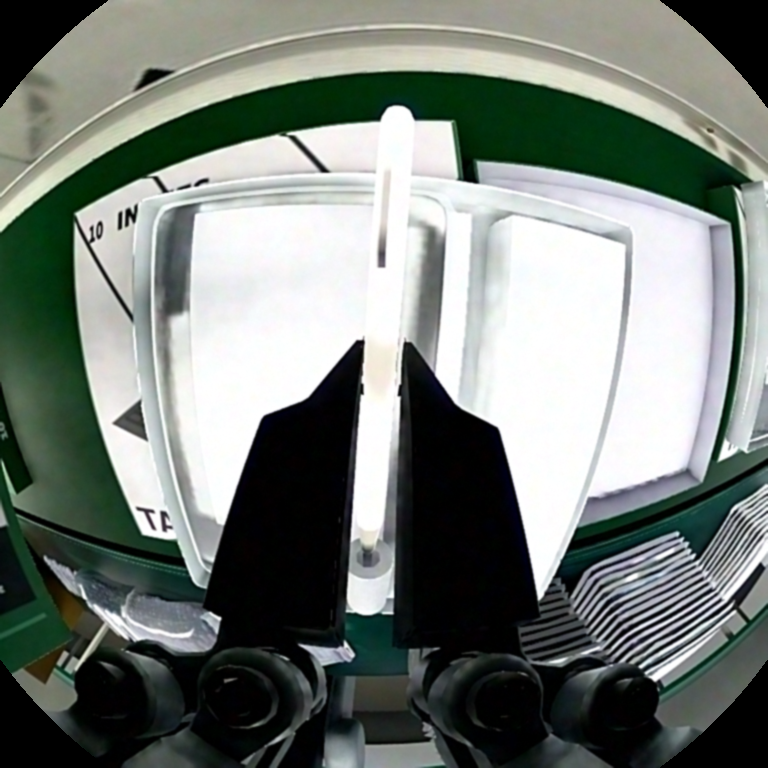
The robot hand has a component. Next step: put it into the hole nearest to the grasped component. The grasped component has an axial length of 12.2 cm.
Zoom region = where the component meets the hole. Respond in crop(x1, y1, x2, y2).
crop(270, 480, 420, 630)
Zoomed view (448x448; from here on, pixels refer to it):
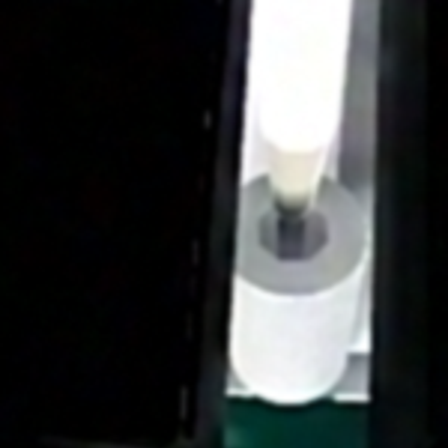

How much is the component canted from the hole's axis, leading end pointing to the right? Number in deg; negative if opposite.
-1

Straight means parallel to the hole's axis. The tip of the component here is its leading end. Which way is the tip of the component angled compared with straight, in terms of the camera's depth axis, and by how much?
Toward the camera, 15°

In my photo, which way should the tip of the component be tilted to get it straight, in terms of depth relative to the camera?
Away from the camera

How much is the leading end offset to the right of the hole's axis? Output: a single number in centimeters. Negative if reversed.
-0.03

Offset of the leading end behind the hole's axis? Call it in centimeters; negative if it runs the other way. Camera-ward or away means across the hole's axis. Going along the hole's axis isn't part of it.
-0.89

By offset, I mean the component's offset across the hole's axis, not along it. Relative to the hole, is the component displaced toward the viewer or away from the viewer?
Toward the viewer
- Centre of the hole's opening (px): [293, 231]
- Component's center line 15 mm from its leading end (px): [297, 114]
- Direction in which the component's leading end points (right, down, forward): [-0.07, 0.95, 0.32]
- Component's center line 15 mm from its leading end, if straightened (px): [293, 143]
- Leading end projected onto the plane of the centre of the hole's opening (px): [288, 291]
